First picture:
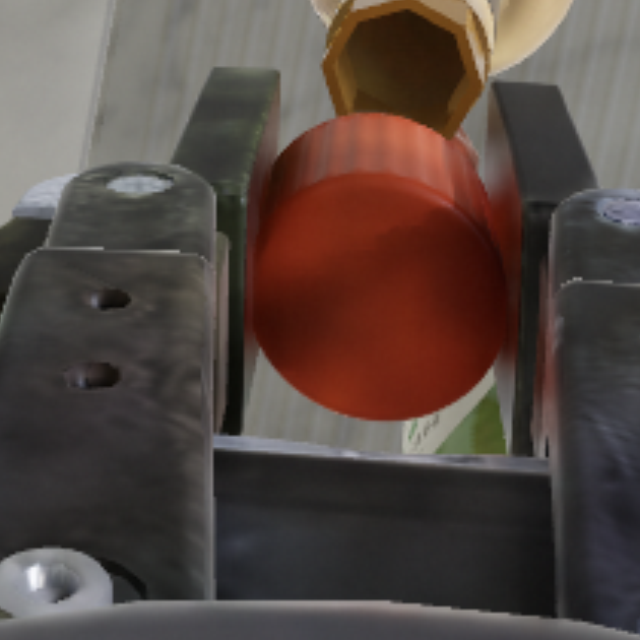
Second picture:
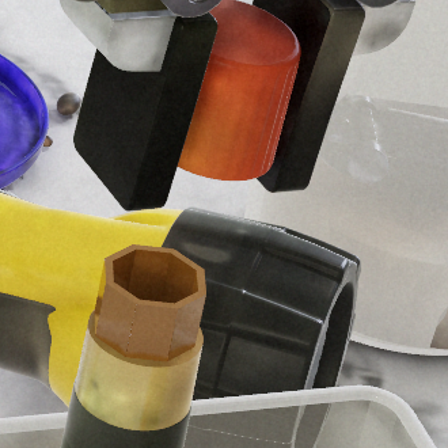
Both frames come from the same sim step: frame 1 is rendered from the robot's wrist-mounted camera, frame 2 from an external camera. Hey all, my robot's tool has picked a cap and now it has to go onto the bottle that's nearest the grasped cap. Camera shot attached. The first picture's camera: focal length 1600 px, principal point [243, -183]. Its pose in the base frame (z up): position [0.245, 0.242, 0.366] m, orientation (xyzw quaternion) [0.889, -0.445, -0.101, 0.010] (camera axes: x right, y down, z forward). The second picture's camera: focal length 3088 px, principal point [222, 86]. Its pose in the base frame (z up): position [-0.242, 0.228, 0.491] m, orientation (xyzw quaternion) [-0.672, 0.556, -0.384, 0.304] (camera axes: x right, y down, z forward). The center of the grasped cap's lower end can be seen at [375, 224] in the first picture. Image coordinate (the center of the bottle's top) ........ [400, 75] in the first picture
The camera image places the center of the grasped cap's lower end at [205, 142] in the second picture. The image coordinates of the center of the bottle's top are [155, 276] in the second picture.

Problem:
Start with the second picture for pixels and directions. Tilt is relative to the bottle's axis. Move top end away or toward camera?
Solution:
toward

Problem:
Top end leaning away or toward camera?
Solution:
away

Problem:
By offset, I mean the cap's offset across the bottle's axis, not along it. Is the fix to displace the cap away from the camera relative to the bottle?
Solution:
Yes

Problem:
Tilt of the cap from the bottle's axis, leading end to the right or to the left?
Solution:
left
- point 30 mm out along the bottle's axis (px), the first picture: [377, 156]
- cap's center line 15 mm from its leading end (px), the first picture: [377, 290]
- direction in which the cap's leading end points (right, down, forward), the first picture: [0.07, -0.14, 0.99]
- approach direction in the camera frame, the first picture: [0.17, -0.11, 0.98]
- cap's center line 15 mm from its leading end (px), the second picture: [230, 67]
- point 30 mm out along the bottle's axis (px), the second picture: [184, 133]
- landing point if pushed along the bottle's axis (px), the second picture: [172, 296]
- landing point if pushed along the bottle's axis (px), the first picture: [400, 126]
